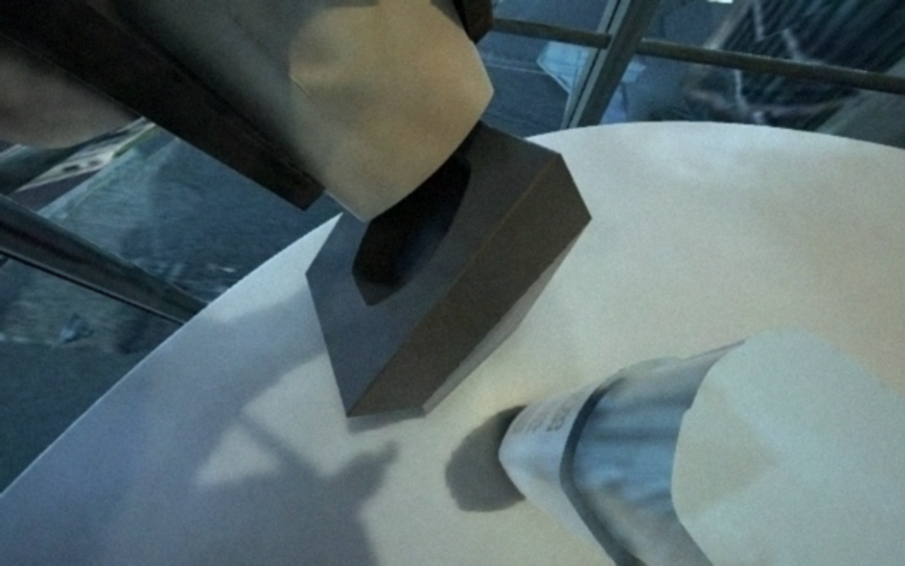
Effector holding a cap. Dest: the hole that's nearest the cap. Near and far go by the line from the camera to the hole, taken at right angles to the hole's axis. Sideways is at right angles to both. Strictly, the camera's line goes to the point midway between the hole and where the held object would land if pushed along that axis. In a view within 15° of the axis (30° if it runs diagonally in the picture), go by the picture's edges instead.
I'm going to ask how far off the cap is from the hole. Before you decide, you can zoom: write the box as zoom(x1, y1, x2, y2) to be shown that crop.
zoom(210, 0, 760, 550)
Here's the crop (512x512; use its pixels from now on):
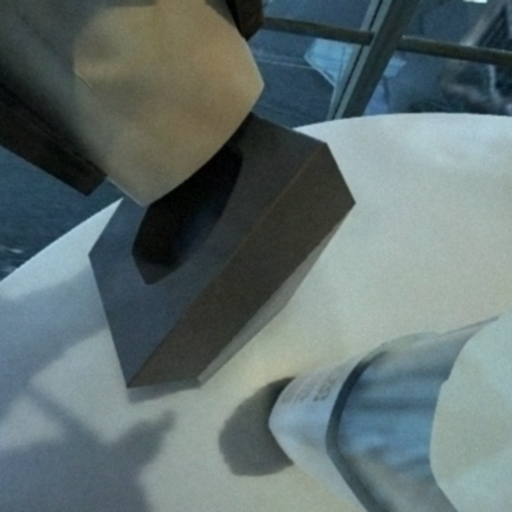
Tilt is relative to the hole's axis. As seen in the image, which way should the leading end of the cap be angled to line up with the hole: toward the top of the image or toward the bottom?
top
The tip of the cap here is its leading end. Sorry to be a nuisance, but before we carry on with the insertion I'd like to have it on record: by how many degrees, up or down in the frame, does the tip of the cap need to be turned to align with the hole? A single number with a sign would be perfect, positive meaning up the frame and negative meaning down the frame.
+13°
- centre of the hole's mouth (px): (179, 209)
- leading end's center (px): (191, 140)
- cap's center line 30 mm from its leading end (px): (95, 11)
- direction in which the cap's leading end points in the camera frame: [0.51, 0.46, 0.73]
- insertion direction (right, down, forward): [0.61, 0.25, 0.75]
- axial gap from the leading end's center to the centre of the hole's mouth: 0.6 cm
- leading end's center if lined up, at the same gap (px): (163, 201)
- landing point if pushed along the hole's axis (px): (205, 153)
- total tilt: 14°
